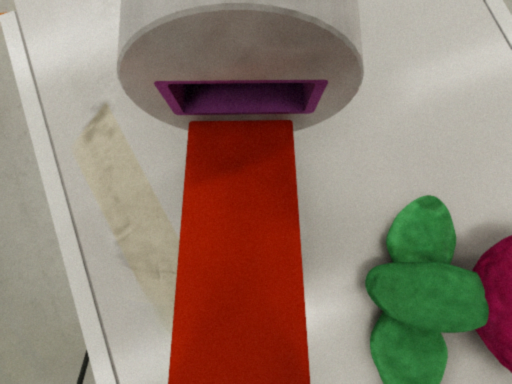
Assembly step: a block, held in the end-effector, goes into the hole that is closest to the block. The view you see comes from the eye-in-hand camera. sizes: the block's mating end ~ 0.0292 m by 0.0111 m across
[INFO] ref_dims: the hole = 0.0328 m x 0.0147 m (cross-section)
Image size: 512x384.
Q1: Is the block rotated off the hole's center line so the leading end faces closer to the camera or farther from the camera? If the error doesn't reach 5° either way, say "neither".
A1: Farther

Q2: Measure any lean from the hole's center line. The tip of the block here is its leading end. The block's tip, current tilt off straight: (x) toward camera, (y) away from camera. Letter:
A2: y

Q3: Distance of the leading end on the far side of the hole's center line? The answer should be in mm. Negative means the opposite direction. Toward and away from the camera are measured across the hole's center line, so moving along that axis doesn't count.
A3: 15

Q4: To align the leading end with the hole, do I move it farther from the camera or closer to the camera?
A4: Closer

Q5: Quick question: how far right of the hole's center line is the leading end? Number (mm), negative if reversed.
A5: 0

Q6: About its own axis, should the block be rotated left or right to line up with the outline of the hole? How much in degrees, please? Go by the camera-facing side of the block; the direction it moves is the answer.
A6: Right, 1°

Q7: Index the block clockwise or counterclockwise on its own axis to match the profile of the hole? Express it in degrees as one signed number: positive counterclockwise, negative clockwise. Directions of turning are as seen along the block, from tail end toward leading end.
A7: -1

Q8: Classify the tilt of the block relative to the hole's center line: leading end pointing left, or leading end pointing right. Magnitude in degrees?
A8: Right, 1°

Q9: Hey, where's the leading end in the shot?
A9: (241,129)

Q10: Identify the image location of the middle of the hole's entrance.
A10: (243,99)

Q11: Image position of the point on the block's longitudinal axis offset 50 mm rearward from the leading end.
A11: (241,313)

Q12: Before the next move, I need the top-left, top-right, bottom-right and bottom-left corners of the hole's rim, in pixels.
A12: (166,83), (316,82), (304,111), (183,113)

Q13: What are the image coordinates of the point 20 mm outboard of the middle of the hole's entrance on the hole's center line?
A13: (243,179)

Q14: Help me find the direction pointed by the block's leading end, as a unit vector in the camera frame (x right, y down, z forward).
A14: [-0.01, -0.94, 0.33]

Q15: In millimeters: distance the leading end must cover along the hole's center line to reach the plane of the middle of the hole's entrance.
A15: 2 mm
